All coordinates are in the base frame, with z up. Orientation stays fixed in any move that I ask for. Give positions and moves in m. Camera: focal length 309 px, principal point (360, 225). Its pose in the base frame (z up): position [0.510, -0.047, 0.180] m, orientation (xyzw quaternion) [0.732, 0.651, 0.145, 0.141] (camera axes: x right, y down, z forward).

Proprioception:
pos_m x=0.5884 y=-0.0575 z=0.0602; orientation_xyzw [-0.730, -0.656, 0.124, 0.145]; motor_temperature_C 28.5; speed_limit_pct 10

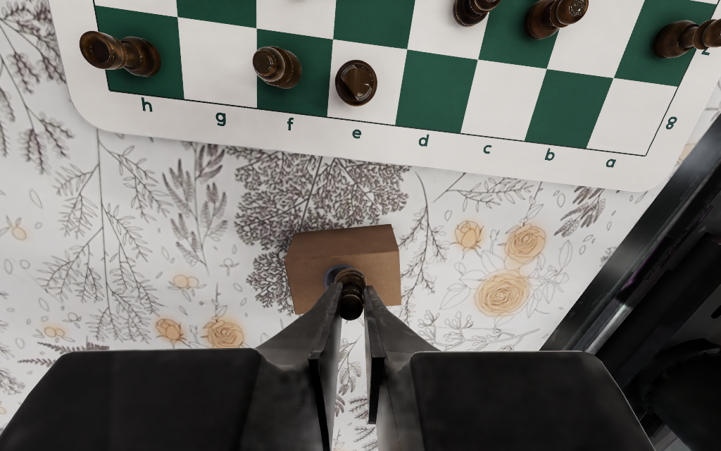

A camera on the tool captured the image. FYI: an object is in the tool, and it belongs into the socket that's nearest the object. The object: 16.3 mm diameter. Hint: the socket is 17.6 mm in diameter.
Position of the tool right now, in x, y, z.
x=0.5884 y=-0.0575 z=0.0602
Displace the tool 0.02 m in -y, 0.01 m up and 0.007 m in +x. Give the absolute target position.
x=0.5954 y=-0.0775 z=0.0702
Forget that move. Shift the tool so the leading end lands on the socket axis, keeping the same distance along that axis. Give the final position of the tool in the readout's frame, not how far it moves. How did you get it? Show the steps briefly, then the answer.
Now at x=0.5884 y=-0.0575 z=0.0602
Move by x=0.0053 y=-0.0051 z=0.0000
x: 0.5884 + 0.0053 = 0.5937
y: -0.0575 - 0.0051 = -0.0626
z: 0.0602 + 0.0000 = 0.0602
Answer: x=0.5937 y=-0.0626 z=0.0602
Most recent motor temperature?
28.5 C
